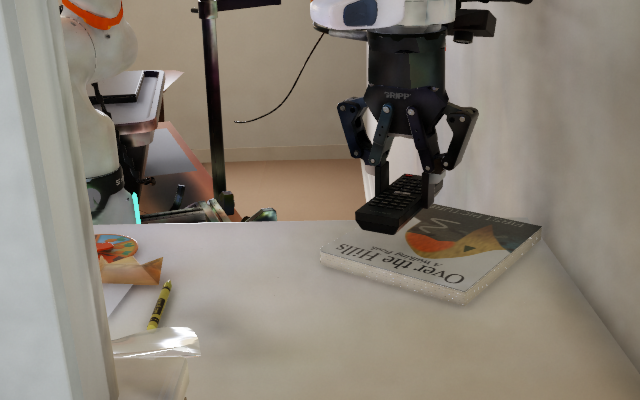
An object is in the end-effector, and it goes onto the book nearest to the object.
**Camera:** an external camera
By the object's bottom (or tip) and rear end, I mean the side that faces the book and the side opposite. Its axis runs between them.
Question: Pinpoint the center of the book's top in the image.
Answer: (432, 237)
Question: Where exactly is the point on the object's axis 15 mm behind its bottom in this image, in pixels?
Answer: (401, 197)
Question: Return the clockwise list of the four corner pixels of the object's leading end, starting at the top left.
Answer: (359, 230), (407, 190), (438, 195), (394, 236)
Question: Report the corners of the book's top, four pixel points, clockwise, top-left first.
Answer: (316, 249), (409, 198), (542, 226), (465, 291)
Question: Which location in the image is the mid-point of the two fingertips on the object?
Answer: (404, 203)
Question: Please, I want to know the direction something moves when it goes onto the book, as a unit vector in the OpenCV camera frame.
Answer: [0.03, 0.94, 0.34]
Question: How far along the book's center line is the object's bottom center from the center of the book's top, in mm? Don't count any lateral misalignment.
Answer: 26.0 mm
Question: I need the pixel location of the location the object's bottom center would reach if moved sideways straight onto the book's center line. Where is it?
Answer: (433, 213)
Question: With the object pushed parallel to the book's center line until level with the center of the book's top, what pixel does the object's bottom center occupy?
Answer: (401, 235)
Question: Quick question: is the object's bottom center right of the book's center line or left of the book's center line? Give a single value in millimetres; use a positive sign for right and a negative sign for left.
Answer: -32.3
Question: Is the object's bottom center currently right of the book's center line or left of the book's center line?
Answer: Left
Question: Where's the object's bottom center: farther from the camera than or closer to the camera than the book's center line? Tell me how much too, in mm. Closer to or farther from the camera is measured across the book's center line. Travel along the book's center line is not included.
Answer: Hard to tell from this view: somewhere between 2.0 mm closer and 9.0 mm farther. A closer look or another angle would help.
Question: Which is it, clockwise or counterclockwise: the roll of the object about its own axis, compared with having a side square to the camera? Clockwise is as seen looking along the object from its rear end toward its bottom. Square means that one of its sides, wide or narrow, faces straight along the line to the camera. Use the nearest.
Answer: Clockwise
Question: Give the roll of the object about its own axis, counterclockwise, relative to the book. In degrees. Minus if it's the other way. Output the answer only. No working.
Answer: 9.0
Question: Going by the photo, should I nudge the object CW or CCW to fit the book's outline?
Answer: Nudge it 9.0° CW.
